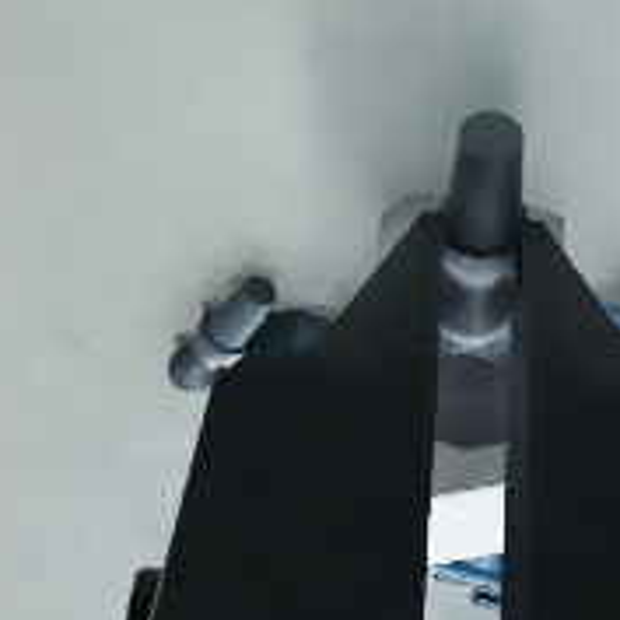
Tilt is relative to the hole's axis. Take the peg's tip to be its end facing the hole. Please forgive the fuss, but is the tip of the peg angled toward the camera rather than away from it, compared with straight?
Yes
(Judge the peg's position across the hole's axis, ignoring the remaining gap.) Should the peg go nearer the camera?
Yes
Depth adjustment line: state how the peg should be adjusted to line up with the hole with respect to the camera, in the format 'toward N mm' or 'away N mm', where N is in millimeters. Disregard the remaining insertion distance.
toward 0.8 mm
